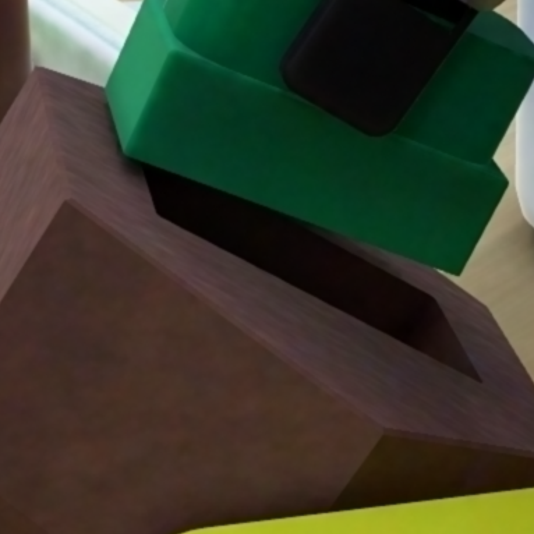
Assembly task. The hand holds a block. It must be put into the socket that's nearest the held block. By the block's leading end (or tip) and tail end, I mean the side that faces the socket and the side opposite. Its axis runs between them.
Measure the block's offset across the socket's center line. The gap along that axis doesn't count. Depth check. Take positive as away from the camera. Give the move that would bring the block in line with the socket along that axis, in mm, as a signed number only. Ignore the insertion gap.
-9.1

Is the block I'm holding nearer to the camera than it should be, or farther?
It's farther than it should be.

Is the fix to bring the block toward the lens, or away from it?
Toward the lens, 9.1 mm.

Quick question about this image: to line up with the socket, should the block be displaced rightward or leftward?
It should be displaced rightward.

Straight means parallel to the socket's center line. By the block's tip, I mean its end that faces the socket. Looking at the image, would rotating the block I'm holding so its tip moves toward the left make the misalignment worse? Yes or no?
No

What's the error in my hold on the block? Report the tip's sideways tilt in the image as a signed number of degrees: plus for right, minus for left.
7.3°

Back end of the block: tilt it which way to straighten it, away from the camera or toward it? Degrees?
Away from the camera, 3.1°

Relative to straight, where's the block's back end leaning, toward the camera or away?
It's leaning toward the camera.

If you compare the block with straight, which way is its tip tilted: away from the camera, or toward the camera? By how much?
Away from the camera, 3.1 degrees
